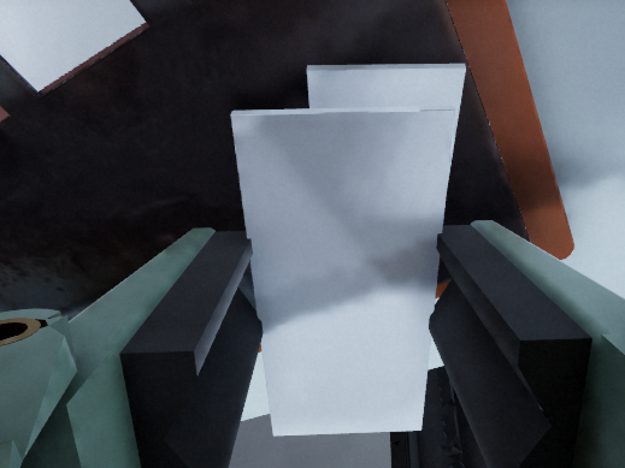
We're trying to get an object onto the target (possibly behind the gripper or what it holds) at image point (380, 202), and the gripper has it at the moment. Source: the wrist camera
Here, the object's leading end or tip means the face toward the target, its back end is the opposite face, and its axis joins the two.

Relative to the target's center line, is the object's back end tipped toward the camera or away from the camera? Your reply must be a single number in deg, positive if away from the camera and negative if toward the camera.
-14

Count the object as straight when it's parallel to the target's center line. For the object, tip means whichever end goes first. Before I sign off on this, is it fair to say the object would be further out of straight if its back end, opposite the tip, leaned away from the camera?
No

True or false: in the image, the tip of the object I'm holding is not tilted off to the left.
False

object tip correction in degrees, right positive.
4

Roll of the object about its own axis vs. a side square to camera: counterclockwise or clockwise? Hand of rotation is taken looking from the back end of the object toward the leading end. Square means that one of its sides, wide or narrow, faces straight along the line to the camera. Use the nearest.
Clockwise

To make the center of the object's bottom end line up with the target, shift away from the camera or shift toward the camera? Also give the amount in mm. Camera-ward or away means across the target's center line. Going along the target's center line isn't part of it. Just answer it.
Away, 12.7 mm

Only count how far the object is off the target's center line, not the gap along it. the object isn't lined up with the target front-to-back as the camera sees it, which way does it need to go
back, away from the camera

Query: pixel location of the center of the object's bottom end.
[345, 299]

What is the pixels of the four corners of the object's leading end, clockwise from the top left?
[232, 110], [452, 105], [420, 423], [273, 428]

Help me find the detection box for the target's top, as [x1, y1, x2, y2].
[304, 66, 467, 293]

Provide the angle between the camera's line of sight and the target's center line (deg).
39 degrees

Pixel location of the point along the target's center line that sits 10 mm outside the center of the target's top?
[381, 227]

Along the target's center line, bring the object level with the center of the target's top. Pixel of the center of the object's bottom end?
[348, 164]
